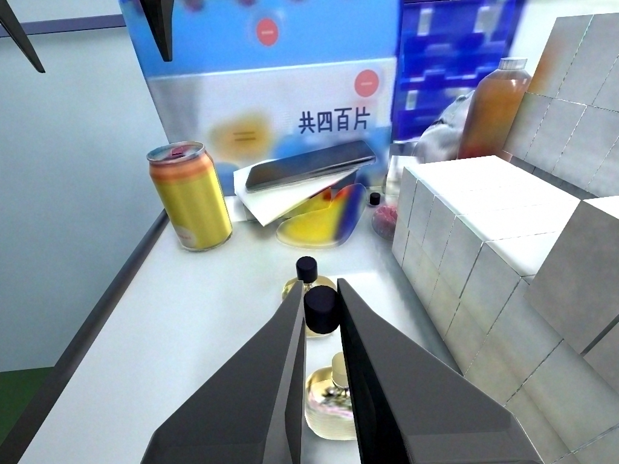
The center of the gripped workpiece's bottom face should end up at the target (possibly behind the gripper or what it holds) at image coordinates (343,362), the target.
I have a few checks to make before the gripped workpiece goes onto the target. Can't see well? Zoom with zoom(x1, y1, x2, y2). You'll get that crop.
zoom(260, 250, 390, 380)
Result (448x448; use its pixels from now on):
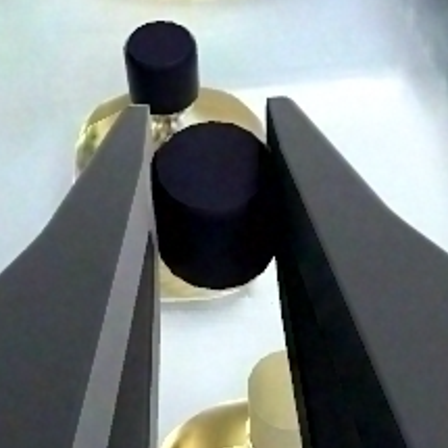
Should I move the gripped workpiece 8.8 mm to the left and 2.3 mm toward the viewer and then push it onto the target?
Not yet. That move goes the wrong way. Move the gripped workpiece 8.8 mm to the right and 2.3 mm toward the viewer. Then slide it straight on.
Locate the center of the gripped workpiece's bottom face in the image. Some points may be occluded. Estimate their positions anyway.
(217, 238)
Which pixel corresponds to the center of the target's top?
(288, 388)
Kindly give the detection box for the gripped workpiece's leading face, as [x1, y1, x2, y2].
[156, 189, 278, 293]
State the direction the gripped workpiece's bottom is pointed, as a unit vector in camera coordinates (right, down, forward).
[0.07, 0.81, 0.58]
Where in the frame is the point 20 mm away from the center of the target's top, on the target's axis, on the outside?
(288, 308)
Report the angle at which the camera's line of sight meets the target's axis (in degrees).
28 deg
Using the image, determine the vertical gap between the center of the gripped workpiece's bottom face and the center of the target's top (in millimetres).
31.6 mm
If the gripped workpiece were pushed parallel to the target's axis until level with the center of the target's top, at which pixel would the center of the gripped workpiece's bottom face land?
(226, 372)
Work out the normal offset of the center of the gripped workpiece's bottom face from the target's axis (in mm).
9.1 mm
